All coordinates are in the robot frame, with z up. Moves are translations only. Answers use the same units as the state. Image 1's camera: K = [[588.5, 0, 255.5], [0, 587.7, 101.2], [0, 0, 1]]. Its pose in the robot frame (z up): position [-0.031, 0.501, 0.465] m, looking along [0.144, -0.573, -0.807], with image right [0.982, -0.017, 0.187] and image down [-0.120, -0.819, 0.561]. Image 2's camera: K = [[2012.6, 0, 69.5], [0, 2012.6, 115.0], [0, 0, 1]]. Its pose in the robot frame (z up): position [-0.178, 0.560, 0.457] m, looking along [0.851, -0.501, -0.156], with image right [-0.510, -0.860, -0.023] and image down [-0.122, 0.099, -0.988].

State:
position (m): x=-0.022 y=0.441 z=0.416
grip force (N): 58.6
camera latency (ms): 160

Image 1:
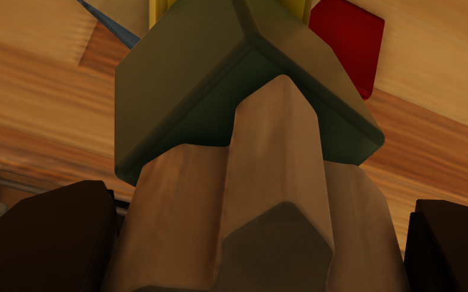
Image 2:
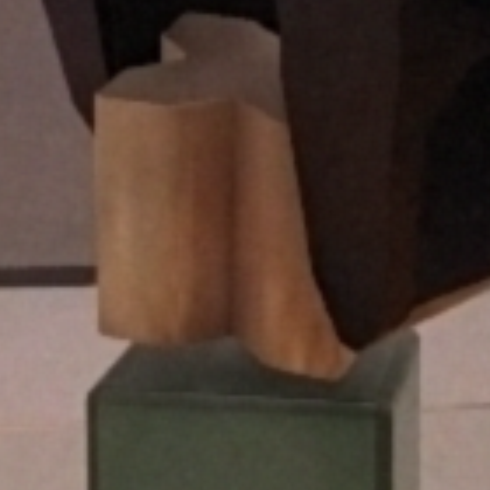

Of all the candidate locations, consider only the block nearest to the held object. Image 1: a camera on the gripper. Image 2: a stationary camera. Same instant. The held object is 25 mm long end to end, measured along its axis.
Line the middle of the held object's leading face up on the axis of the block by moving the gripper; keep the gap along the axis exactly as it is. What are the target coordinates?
x=-0.022 y=0.441 z=0.416
